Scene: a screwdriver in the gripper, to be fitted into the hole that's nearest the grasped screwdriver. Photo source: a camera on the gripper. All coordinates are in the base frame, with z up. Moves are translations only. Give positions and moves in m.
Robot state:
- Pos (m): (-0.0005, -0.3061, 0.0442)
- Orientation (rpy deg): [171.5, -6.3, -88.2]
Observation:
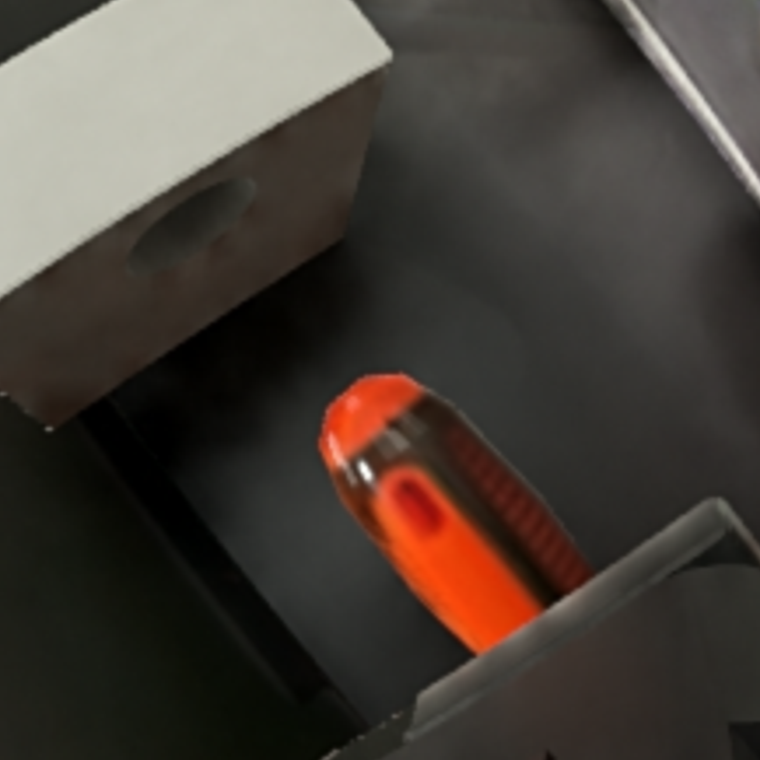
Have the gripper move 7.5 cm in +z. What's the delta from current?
(0.0000, 0.0000, 0.0750)
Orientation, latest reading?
[171.5, -6.3, -88.2]
